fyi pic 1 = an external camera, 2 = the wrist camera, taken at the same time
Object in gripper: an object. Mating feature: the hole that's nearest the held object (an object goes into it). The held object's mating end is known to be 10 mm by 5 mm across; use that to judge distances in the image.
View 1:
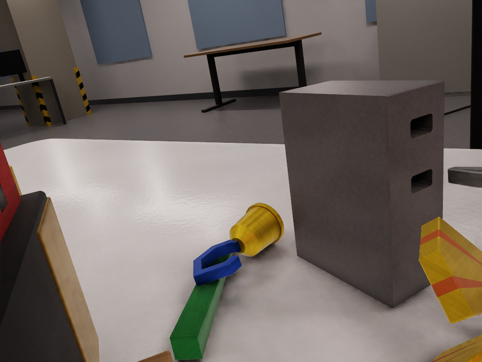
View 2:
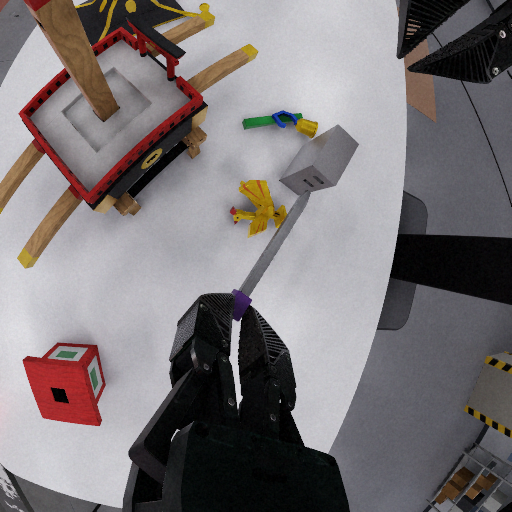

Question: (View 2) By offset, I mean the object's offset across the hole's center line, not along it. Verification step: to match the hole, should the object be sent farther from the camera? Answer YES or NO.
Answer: YES

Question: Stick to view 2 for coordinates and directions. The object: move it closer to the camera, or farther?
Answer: Farther

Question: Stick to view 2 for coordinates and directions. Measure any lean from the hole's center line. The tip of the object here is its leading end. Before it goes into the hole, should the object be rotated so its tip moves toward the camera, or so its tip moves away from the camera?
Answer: It should be rotated so its tip moves toward the camera.

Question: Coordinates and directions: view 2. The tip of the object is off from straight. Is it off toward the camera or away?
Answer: away

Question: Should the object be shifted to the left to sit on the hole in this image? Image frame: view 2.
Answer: Yes

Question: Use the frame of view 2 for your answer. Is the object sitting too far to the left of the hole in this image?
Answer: No

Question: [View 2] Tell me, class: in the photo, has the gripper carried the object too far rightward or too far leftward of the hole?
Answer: It has carried it too far rightward.

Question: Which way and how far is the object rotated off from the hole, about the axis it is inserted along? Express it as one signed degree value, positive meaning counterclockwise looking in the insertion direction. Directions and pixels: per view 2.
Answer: -6°
